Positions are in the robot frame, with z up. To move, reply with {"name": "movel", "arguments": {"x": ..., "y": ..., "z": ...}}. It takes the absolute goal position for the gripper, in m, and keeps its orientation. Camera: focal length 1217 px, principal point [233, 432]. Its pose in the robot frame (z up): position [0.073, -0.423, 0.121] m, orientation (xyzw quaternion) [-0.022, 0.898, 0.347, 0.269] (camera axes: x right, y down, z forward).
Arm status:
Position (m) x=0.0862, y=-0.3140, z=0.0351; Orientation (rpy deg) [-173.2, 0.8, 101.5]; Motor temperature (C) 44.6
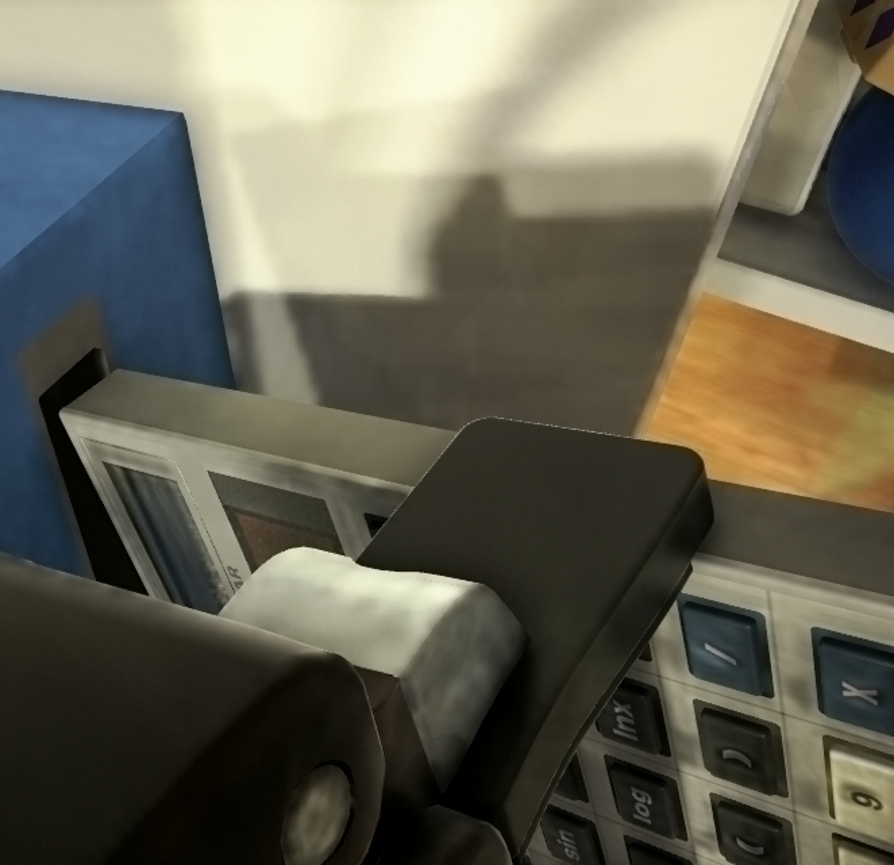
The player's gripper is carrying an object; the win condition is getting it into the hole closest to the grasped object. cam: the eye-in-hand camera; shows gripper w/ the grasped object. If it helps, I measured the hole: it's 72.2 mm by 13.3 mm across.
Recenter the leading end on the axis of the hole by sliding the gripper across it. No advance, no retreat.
{"name": "movel", "arguments": {"x": 0.0862, "y": -0.3140, "z": 0.0347}}
